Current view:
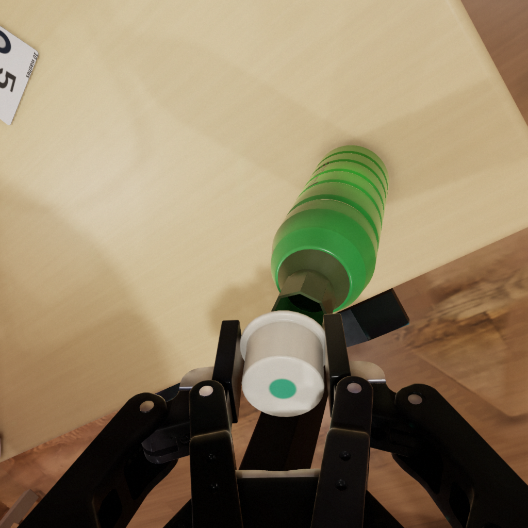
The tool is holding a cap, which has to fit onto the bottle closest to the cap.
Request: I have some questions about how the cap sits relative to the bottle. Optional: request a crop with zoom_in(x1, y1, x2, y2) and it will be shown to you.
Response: zoom_in(160, 200, 390, 430)
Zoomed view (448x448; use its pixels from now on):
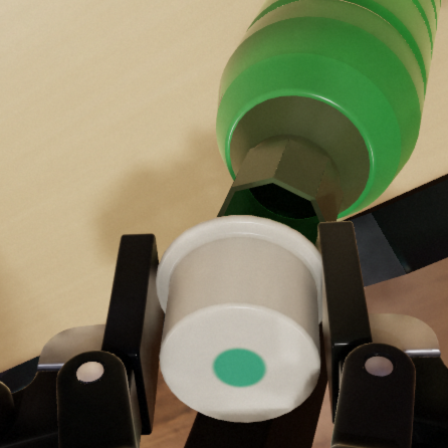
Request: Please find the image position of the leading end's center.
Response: (243, 284)
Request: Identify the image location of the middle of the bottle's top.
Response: (272, 228)
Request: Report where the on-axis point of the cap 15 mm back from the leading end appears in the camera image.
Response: (240, 335)
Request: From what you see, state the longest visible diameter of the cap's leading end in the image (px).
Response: 174
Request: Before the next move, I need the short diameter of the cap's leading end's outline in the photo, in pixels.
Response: 135
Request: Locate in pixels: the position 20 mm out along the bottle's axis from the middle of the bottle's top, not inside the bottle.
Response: (253, 276)
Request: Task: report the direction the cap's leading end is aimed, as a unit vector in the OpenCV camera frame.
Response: [0.07, -0.52, 0.85]
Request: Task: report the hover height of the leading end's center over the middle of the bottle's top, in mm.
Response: 40
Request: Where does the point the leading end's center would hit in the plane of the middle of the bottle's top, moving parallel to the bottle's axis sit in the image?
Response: (283, 185)
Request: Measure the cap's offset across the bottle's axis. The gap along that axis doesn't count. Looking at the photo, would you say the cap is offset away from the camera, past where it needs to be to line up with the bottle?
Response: No
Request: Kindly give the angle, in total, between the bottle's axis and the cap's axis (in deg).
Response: 12
